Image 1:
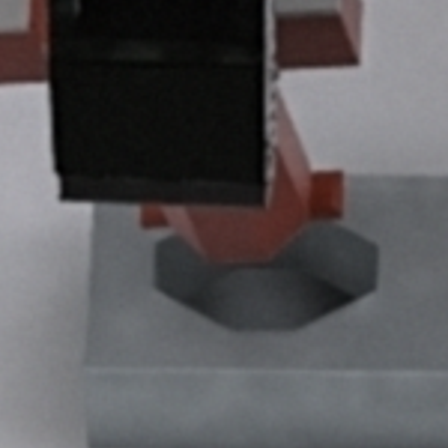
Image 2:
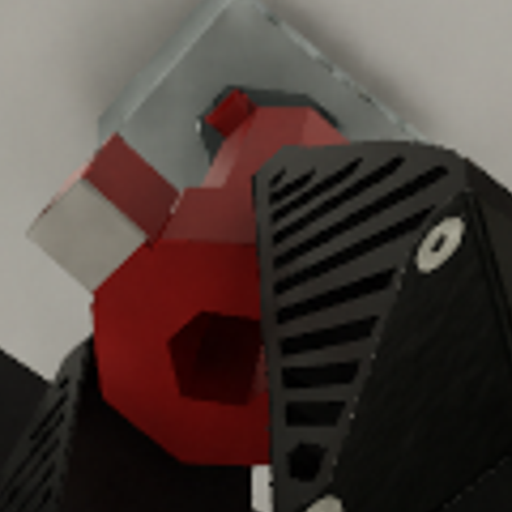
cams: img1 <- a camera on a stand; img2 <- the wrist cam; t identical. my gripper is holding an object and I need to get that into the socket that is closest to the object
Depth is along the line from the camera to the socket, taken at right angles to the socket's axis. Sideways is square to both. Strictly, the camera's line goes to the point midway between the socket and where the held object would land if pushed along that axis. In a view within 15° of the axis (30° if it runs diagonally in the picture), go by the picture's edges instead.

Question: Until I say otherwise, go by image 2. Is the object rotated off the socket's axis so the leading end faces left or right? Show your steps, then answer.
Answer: Leading end at (289, 159)
50 mm back along its center line: (244, 295)
If it were straight, that would be at (345, 273)
The difference has a component of 100.8 px left
At about 7.95 px/mm, that's 100.8 / 7.95 = 12.7 mm
Its tail end leans asin(12.7 / 50) = 15° that way, so its leading end points right
So: Right

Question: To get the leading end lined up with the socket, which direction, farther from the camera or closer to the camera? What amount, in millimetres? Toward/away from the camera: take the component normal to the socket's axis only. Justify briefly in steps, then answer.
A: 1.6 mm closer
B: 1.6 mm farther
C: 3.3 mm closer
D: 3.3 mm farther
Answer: Image 2: leading end at (289, 159), socket at (283, 160)
Image 1: leading end at (245, 206), socket at (265, 266)
Let g be the gap along the axis, d the offset away from image 2's camera, and s the offset to the right in image 2
s ≈ 1.1 mm
In image 2 it looks 0.3 mm out along the axis: 0.32 g + 0.95 d - 0.01 s = 0.3
In image 1 it looks 8.8 mm out along the axis: 0.62 g - 0.4 d + 0.68 s = 8.8
Solving: g = 10.8 mm, d = -3.3 mm
So: D

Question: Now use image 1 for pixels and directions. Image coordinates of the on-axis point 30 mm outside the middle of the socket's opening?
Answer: (257, 134)

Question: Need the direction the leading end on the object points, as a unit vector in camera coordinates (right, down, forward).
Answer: [0.24, 0.42, 0.87]

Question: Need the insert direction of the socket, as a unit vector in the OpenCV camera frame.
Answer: [0.08, 0.61, 0.79]

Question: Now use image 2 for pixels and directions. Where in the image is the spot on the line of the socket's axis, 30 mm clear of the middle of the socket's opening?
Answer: (310, 218)

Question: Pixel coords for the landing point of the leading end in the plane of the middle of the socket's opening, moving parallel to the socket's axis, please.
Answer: (280, 141)

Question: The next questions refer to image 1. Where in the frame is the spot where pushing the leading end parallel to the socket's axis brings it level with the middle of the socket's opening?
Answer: (248, 253)

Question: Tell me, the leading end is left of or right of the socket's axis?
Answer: Left

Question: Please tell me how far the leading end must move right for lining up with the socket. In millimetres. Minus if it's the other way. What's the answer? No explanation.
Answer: +2.4
